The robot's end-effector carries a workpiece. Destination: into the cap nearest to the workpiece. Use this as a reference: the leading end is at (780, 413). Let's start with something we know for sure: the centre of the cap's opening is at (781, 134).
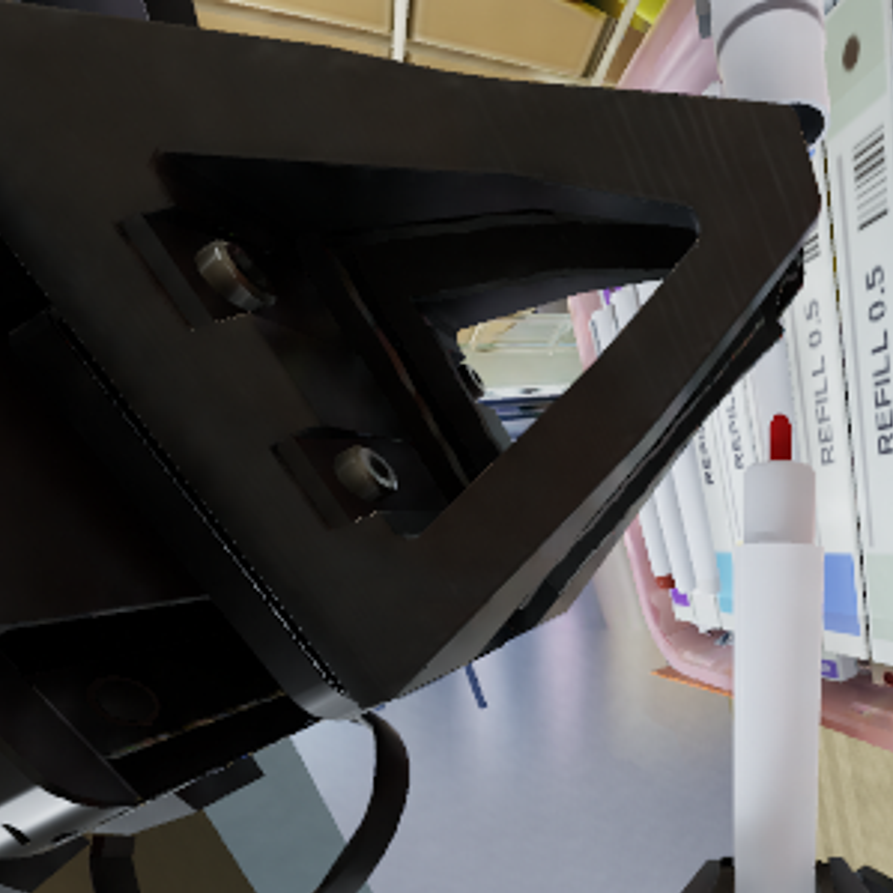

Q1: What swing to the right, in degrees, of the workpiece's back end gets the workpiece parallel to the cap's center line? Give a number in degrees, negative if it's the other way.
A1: 10
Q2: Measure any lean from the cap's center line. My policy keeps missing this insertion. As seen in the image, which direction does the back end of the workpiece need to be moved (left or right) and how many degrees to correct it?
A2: Right, 10 degrees
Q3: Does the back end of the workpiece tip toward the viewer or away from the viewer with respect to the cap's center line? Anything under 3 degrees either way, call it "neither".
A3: Toward
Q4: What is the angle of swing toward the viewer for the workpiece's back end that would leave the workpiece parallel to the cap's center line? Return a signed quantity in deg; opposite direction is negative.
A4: -9
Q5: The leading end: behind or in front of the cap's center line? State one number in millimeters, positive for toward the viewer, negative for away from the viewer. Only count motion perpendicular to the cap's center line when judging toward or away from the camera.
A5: 8.7
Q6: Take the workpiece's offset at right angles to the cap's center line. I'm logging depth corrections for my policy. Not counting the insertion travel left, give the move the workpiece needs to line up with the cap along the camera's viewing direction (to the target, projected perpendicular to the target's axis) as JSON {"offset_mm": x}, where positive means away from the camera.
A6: {"offset_mm": 8.7}
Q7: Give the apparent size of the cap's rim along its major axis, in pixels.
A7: 90 px
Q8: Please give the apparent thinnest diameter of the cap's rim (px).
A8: 53 px
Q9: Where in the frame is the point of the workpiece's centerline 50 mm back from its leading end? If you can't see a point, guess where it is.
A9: (776, 760)
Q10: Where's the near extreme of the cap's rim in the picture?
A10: (779, 104)
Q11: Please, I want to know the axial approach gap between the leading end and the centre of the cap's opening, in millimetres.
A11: 33.7 mm
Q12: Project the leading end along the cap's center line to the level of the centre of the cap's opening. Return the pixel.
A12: (733, 100)
